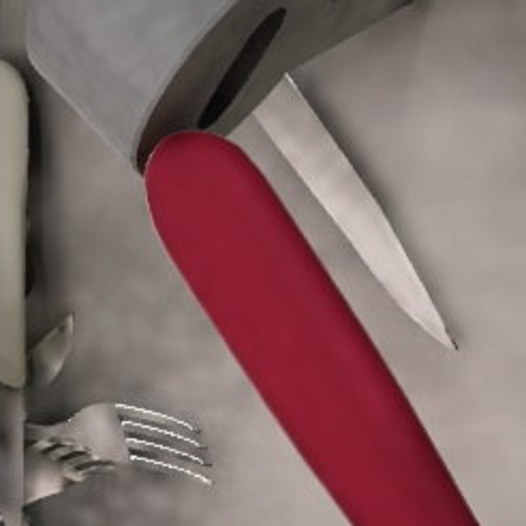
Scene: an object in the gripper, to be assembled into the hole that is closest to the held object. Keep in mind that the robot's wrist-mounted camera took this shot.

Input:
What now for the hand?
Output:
Tilt the object's tail end 10 degrees right and 5 degrees farther from the camera, pivoting on its leading end. Move the object 13.9 mm right and 6.9 mm farther from the camera. Then slide it straight in.
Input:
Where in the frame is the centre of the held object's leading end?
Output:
(164,141)
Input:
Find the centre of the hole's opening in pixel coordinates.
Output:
(239,72)
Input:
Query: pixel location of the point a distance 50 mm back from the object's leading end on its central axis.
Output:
(364,449)
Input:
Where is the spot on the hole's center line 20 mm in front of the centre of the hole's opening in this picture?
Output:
(337,174)
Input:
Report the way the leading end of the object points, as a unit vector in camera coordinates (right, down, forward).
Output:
[-0.54, -0.84, 0.05]
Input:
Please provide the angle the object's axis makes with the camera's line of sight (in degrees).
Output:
68 degrees
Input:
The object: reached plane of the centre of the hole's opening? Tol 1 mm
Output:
yes
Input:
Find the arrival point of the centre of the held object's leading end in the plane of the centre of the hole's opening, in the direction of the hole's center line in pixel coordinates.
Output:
(159,137)
